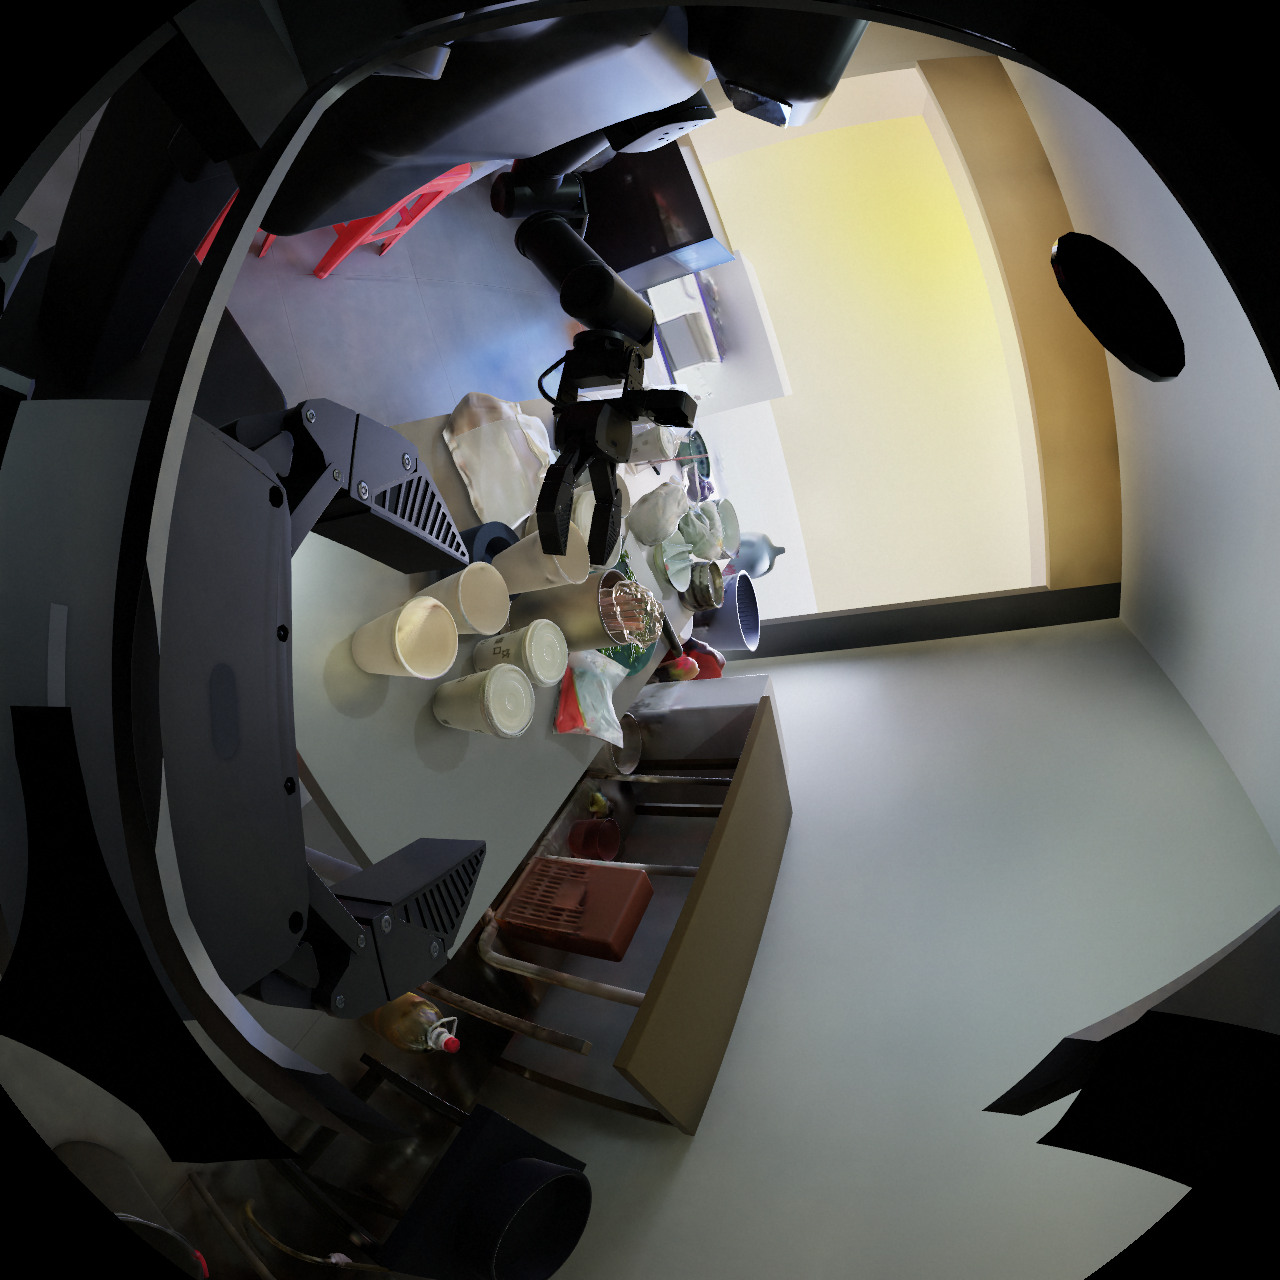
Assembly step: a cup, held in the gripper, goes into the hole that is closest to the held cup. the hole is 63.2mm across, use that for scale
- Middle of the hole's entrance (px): (502, 561)
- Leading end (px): (505, 574)
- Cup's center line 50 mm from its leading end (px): (536, 562)
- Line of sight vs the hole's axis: 50.0 degrees
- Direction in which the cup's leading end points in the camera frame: [-0.88, 0.21, 0.43]
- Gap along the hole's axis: 4.4 mm
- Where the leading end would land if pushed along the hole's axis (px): (502, 574)
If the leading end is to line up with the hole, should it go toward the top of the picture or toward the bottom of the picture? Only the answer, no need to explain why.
Up
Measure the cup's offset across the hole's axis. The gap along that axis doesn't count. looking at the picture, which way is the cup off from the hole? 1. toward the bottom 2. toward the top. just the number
1
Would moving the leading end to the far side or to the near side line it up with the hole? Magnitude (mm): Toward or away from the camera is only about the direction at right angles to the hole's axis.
Far side, 5.4 mm
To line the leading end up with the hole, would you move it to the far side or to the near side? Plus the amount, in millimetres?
Far side, 5.4 mm
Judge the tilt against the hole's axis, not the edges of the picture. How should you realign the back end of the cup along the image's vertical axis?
Tilt it down
